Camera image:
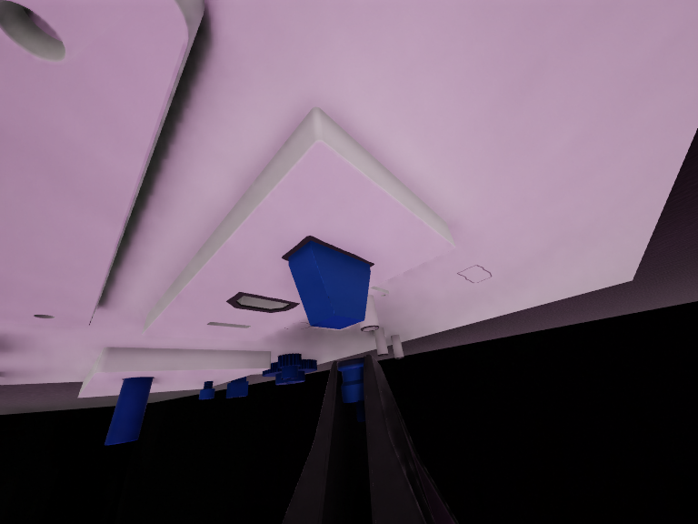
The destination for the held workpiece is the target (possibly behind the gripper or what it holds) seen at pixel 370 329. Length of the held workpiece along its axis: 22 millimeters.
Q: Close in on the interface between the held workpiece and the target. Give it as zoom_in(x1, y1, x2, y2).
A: zoom_in(270, 300, 430, 460)
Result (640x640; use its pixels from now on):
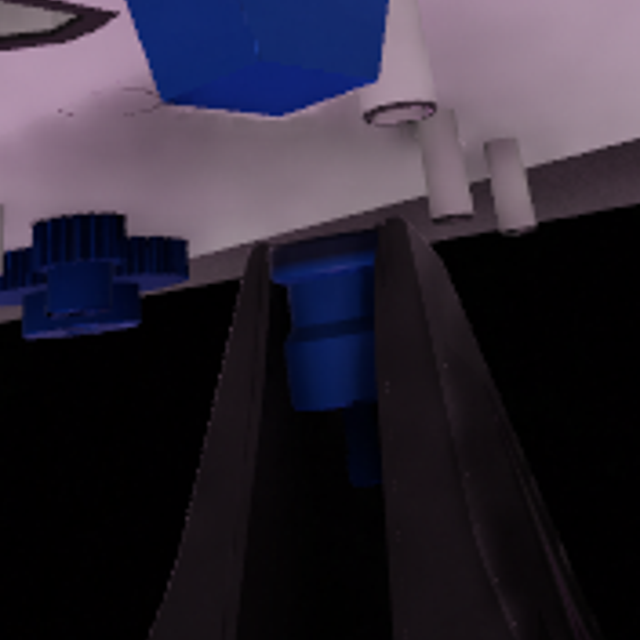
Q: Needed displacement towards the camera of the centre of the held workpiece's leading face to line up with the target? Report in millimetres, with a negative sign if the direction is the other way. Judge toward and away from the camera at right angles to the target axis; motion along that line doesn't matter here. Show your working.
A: Leading end at (332, 238), target at (400, 116)
Gap along the axis ≈ 11.5 mm
Pushed straight on, it lands at (318, 126)
Its miss has a component of 1.4 px closer to the camera
Scale that way ≈ 2.07 px/mm
Offset = 1.4 / 2.07 = 0.7 mm
=> -0.7
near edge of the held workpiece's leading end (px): (329, 234)
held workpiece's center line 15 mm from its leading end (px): (356, 402)
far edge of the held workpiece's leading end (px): (335, 241)
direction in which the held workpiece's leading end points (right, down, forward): [-0.15, -0.89, 0.43]
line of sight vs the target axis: 77°
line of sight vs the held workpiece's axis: 87°
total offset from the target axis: 9.1 mm
